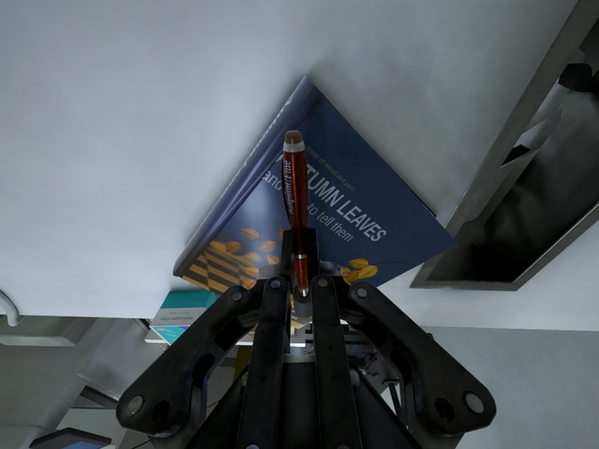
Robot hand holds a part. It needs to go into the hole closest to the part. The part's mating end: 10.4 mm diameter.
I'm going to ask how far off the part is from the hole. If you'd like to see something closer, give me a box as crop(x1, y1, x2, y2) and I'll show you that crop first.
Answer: crop(250, 250, 350, 350)
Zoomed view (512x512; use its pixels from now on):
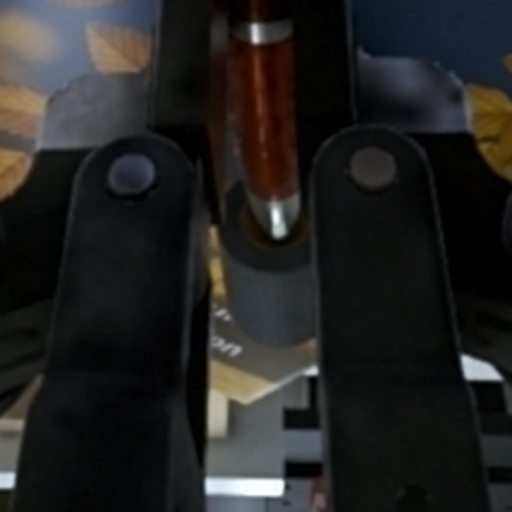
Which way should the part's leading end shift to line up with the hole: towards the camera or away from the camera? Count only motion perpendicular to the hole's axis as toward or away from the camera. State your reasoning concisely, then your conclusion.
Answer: Leading end at [277, 228], hole at [276, 217]
Gap along the axis ≈ 2.9 mm
Pushed straight in, it lands at [278, 238]
Its miss has a component of 20.6 px towards the camera
Scale that way ≈ 5.02 px/mm
Offset = 20.6 / 5.02 = 4.1 mm
=> away
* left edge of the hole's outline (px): [242, 220]
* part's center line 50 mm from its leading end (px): [262, 27]
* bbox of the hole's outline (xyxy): [243, 189, 309, 247]
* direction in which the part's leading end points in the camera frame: [0.06, 0.79, 0.61]
